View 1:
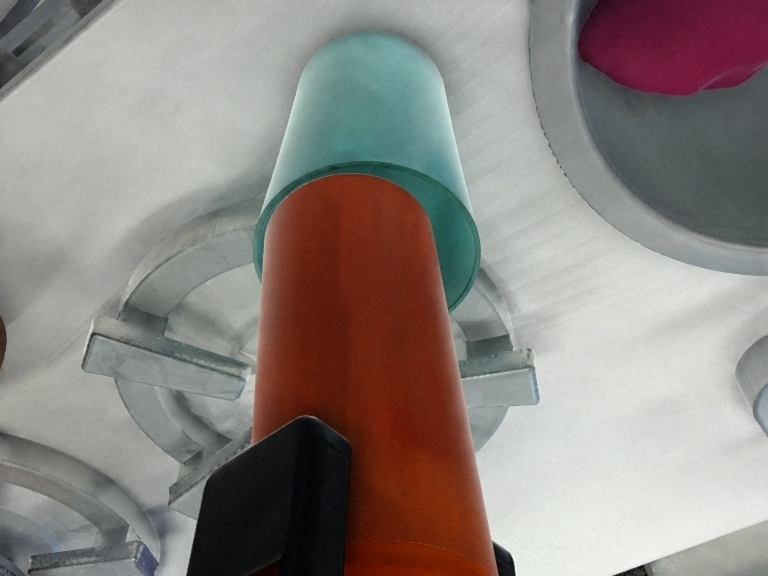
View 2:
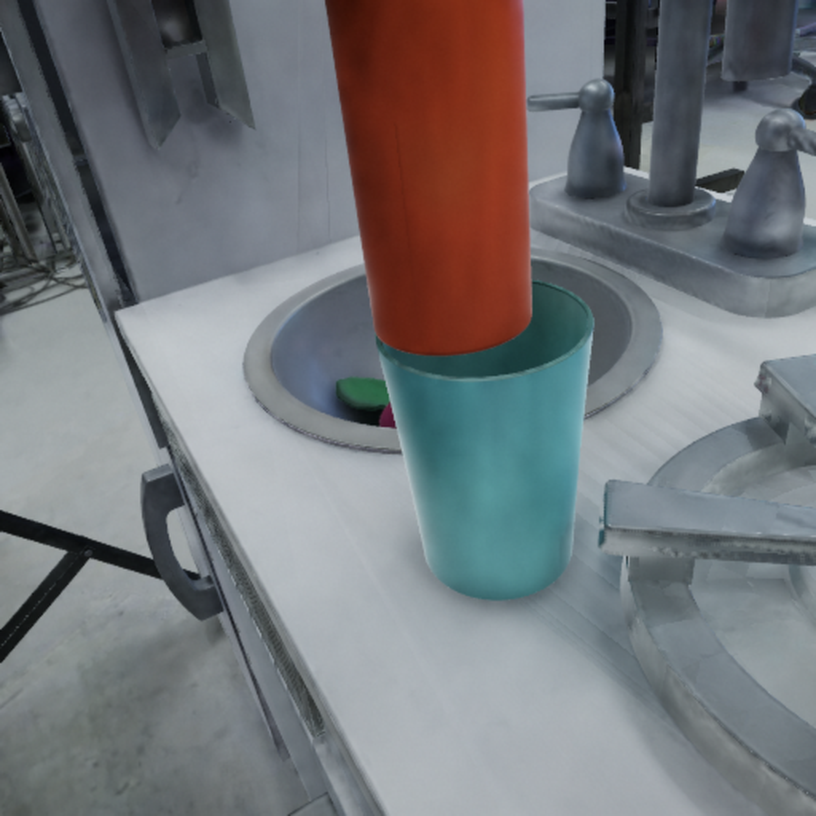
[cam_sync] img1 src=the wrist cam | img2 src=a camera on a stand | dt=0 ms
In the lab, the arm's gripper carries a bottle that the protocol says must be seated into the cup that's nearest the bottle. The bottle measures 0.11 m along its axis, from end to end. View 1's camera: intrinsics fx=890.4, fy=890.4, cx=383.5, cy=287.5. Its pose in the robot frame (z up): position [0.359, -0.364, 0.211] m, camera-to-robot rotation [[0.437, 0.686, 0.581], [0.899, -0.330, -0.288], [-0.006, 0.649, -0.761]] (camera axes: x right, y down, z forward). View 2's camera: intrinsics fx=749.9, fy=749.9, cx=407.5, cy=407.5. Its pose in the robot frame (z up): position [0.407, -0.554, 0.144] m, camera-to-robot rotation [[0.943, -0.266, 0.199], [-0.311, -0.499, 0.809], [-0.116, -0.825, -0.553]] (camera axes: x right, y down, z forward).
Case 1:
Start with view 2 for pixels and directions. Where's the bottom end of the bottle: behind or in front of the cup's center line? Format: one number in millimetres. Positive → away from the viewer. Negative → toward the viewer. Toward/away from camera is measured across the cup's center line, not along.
-2.7
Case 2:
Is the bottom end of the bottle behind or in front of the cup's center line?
in front
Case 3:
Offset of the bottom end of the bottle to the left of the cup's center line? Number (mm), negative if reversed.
6.4
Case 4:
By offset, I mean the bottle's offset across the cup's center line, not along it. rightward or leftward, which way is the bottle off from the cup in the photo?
leftward
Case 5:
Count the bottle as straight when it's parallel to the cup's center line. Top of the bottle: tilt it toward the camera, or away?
Toward
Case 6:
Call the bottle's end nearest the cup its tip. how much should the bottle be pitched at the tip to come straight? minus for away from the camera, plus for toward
-4.1°
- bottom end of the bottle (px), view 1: (349, 241)
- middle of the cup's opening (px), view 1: (366, 259)
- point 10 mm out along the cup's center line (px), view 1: (365, 290)
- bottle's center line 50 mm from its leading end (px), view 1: (360, 431)
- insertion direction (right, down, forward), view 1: [0.01, -0.65, 0.76]
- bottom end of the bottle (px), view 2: (452, 323)
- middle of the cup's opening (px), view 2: (482, 322)
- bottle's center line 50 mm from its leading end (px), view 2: (430, 70)
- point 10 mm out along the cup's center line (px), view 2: (479, 280)
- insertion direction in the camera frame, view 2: [0.12, 0.82, 0.55]
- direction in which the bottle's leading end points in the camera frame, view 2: [0.11, 0.86, 0.49]
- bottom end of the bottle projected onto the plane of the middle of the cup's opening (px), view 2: (453, 330)
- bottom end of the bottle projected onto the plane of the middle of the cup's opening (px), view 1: (349, 235)
